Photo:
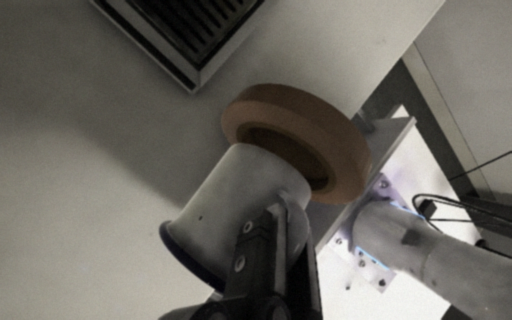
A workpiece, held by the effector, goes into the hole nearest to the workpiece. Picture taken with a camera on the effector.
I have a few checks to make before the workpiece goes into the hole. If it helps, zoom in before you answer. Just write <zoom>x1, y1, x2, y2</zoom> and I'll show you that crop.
<zoom>170, 60, 390, 280</zoom>
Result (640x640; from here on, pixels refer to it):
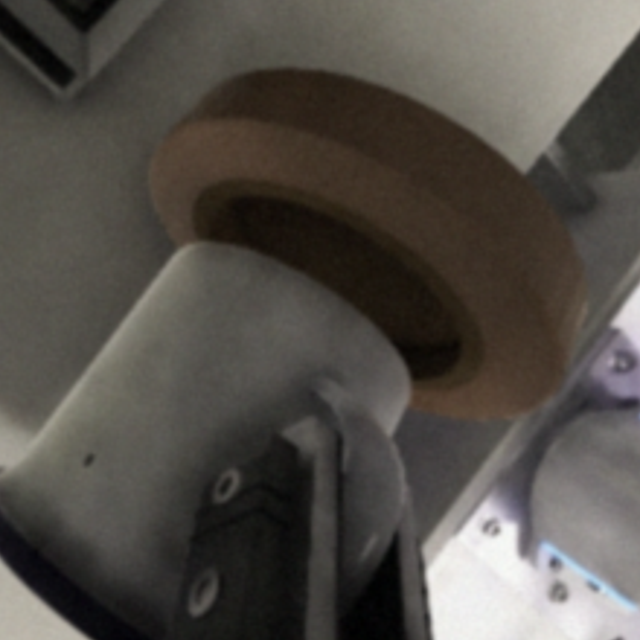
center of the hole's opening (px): [321, 298]
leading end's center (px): [291, 320]
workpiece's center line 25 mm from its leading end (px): [248, 390]
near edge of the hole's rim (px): [365, 234]
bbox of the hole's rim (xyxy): [207, 195, 461, 379]
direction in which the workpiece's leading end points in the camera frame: [0.53, -0.79, 0.32]
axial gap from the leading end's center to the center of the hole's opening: 9 mm
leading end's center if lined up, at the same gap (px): [306, 321]
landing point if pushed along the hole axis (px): [305, 299]

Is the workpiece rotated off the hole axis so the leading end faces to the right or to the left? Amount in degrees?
1 deg left

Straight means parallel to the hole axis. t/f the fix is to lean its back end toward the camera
true

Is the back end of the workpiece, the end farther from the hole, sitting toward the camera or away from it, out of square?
Away from it

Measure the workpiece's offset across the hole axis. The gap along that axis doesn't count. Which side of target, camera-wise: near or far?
Far.

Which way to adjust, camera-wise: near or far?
Near.
